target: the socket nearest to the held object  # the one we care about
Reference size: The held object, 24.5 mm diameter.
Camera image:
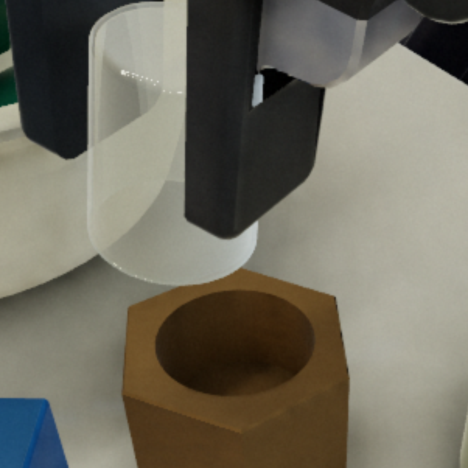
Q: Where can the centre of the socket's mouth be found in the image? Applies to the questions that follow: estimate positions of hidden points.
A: [236, 339]
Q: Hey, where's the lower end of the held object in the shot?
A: [174, 229]
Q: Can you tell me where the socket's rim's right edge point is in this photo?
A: [314, 332]
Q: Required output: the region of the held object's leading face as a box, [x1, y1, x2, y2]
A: [87, 178, 256, 286]
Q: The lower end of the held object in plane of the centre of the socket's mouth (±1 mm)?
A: No
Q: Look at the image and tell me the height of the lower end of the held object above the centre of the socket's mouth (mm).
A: 27.0 mm
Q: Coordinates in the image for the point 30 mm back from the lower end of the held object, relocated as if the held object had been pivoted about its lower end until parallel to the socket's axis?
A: [149, 40]
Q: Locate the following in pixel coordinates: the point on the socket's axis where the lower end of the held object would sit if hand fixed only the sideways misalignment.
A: [226, 214]
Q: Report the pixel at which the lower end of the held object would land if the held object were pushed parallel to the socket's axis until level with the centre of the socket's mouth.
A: [191, 356]
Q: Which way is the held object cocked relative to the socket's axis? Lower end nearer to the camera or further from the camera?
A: Further
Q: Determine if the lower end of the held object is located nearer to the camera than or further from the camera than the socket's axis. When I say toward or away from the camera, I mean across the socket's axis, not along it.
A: Nearer
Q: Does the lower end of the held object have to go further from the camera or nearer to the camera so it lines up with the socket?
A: Further
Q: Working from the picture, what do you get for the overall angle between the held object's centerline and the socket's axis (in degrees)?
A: 9°
